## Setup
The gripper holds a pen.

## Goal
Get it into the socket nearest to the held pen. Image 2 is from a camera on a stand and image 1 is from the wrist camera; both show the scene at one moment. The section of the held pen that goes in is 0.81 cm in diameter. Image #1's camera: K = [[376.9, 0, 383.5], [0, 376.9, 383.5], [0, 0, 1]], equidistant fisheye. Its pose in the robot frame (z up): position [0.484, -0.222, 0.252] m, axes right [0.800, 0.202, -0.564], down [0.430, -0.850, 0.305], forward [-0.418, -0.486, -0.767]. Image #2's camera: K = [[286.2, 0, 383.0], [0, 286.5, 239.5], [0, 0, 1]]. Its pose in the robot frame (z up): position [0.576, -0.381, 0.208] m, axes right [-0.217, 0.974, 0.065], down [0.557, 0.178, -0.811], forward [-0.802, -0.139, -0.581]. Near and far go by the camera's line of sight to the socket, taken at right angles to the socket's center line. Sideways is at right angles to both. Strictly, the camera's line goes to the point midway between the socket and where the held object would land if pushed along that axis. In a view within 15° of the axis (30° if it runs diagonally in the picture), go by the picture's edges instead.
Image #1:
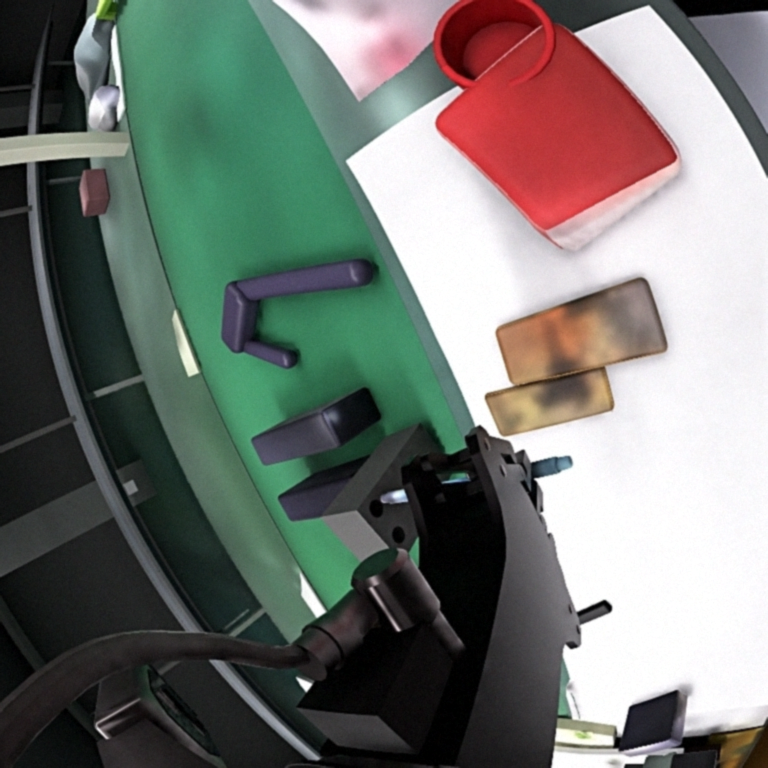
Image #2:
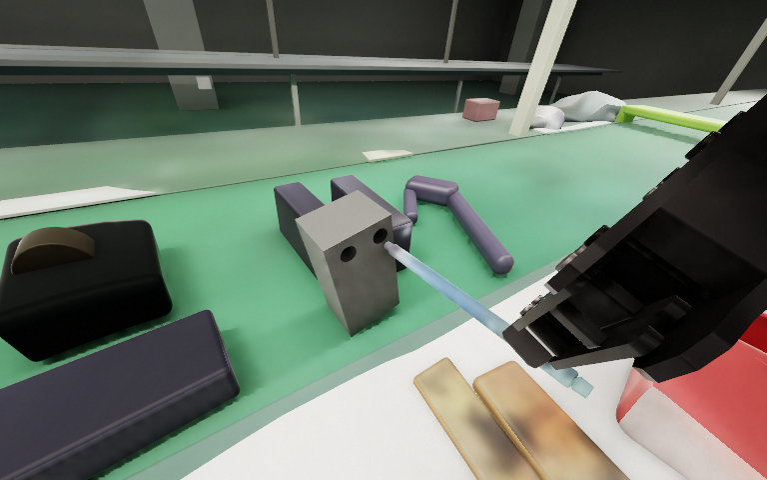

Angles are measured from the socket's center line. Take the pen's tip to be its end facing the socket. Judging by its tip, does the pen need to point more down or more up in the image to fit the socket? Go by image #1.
down

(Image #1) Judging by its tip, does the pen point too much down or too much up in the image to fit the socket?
up

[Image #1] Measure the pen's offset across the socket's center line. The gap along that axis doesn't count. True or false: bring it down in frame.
True

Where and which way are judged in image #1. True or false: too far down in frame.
False

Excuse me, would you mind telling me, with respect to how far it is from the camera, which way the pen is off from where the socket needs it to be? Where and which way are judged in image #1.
Too far from the camera

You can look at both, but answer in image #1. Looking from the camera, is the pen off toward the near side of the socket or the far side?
Far side

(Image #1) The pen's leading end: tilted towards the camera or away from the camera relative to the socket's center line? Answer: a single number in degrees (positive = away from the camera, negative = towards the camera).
4.7

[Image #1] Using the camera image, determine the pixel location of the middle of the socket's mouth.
(376, 508)

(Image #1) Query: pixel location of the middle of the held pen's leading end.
(383, 498)

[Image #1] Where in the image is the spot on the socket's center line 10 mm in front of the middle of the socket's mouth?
(386, 506)

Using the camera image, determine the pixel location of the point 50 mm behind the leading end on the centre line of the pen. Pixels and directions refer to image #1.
(438, 489)

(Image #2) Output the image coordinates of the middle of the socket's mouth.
(380, 236)

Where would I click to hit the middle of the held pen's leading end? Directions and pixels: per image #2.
(387, 245)

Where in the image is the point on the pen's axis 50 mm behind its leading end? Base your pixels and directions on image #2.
(438, 282)

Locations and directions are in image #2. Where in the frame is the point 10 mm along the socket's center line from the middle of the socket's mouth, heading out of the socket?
(389, 243)

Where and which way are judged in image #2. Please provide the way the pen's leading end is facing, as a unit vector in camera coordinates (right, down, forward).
[-0.59, -0.42, 0.69]

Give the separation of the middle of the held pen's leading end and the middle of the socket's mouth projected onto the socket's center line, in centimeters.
0.4 cm

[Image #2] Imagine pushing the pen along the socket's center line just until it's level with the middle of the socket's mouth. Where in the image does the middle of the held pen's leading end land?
(383, 241)

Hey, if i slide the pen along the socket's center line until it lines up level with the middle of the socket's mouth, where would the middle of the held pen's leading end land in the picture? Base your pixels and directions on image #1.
(379, 499)
